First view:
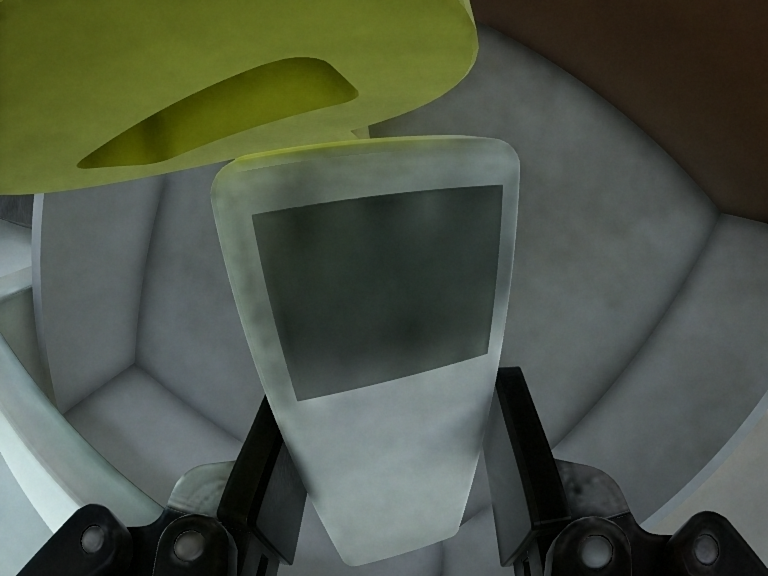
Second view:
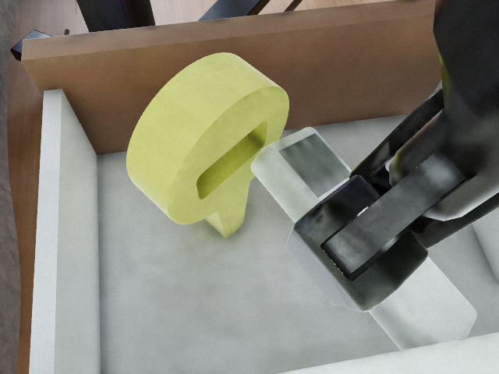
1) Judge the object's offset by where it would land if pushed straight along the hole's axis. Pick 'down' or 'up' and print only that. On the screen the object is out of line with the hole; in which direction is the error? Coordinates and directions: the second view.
up
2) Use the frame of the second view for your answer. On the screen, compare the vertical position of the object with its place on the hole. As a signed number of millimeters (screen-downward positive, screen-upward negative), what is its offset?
-20 mm
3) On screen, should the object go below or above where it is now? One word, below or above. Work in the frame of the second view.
below
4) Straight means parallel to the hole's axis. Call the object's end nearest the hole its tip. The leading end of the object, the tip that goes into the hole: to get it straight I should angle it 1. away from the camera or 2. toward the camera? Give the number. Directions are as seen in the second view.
1
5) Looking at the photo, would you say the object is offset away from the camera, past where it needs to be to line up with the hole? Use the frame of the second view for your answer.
Yes
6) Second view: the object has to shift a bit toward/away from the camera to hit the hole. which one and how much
toward, 14 mm
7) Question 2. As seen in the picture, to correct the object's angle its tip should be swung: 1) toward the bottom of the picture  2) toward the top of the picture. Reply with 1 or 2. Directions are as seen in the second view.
1
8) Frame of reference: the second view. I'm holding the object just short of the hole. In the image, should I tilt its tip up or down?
Down
